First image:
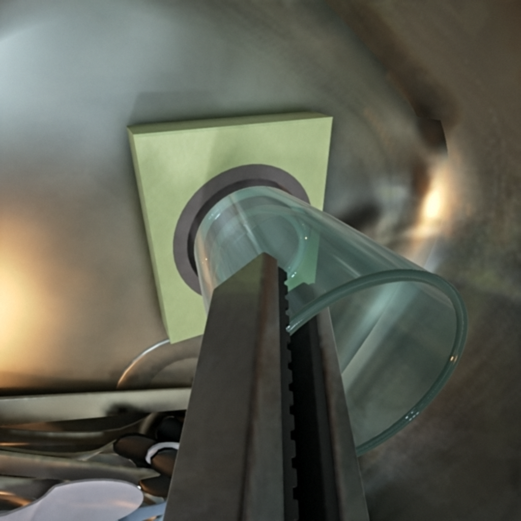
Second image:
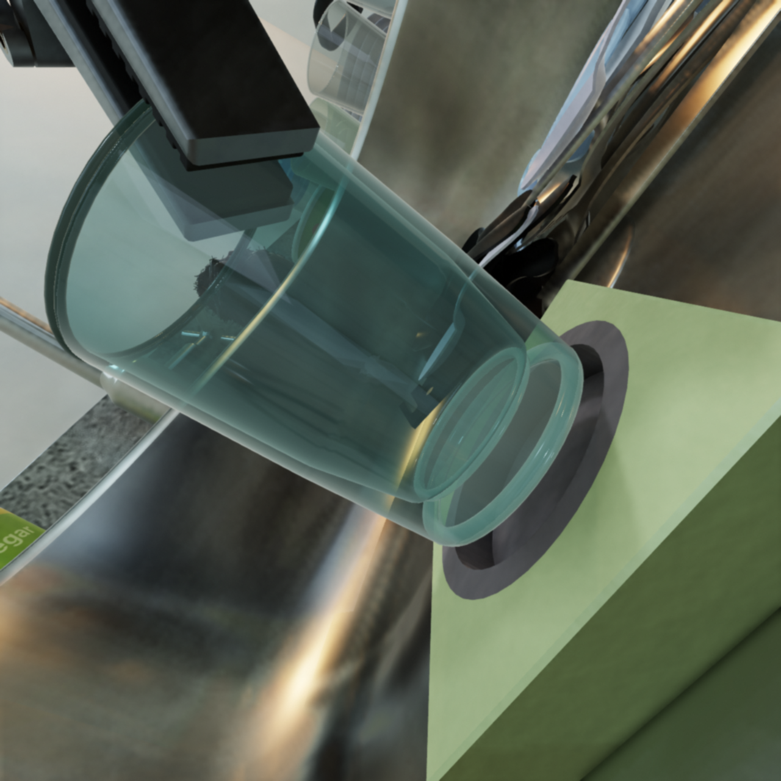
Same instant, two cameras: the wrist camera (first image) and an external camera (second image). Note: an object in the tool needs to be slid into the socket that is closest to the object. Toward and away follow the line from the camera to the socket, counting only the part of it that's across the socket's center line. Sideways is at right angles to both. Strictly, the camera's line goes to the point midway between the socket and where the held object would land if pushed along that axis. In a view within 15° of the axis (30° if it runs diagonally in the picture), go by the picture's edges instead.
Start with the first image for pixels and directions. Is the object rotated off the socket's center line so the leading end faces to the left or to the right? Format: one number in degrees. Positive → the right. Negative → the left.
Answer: 3
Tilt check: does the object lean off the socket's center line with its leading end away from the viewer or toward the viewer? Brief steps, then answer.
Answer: Leading end at (253, 243)
50 mm back along its center line: (296, 301)
If it were straight, that would be at (308, 301)
The difference has a component of 7.6 px toward the viewer
At about 1.75 px/mm, that's 7.6 / 1.75 = 4.3 mm
Its tail end leans asin(4.3 / 50) = 5° that way, so its leading end points away from the viewer
Answer: away
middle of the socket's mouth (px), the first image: (248, 239)
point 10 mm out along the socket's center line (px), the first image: (256, 248)
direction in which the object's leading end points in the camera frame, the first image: [-0.34, -0.47, 0.81]
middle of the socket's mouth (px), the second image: (516, 450)
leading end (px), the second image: (500, 444)
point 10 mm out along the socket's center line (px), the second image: (482, 432)
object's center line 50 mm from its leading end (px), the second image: (334, 333)
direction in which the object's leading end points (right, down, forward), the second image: [0.83, 0.55, 0.11]
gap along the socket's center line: 4.6 mm
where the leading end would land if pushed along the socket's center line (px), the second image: (515, 452)
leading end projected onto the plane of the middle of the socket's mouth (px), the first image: (249, 239)
